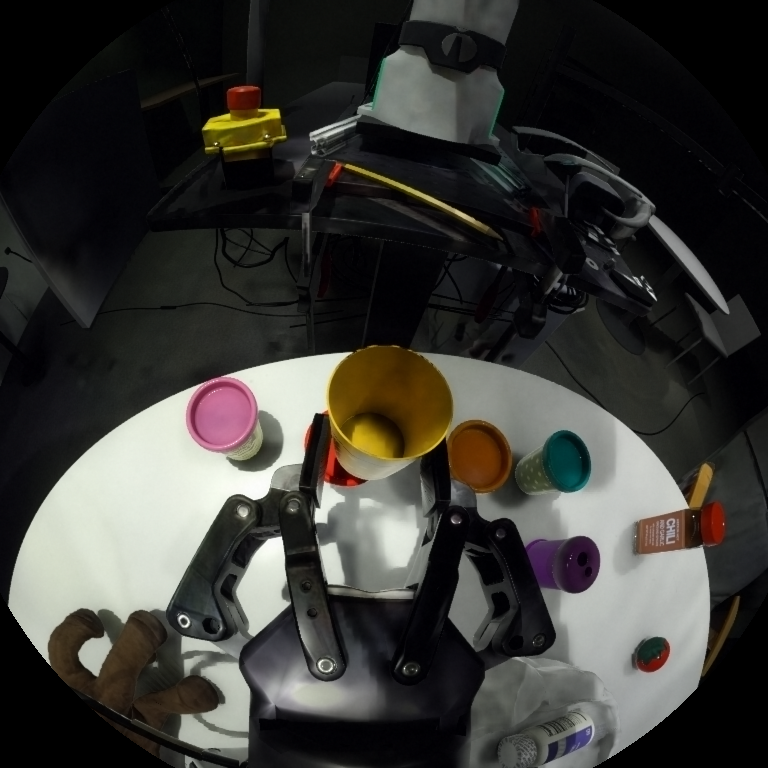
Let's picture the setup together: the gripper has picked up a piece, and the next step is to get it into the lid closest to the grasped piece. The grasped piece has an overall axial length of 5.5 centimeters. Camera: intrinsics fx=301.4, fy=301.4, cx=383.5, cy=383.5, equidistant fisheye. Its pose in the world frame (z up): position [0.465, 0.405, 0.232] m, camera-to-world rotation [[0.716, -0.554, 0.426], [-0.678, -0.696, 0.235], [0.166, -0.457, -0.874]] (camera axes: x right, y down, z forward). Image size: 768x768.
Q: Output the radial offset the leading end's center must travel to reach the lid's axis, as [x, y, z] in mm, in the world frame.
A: [-2.9, 12.9, 0.0]

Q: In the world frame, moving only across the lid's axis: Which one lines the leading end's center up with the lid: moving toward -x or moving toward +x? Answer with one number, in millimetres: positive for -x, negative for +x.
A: +2.9

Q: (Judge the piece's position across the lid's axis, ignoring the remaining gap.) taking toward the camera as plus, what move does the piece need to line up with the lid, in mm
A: -4.3 mm

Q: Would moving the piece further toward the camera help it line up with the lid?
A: No

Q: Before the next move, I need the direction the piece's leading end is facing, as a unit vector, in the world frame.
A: [-0.05, -0.01, -1.00]

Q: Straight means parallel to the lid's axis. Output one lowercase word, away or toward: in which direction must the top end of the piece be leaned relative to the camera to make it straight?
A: toward

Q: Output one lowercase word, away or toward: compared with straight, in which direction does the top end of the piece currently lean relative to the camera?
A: away

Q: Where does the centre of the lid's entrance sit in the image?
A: [346, 444]

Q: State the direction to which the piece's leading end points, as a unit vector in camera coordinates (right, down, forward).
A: [-0.19, 0.49, 0.85]

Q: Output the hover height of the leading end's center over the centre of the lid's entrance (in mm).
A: 26.3 mm

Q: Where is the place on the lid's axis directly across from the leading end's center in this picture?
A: [349, 430]

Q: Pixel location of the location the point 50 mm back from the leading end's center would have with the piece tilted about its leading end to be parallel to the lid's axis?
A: [387, 408]

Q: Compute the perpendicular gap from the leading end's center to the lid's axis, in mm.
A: 13.3 mm
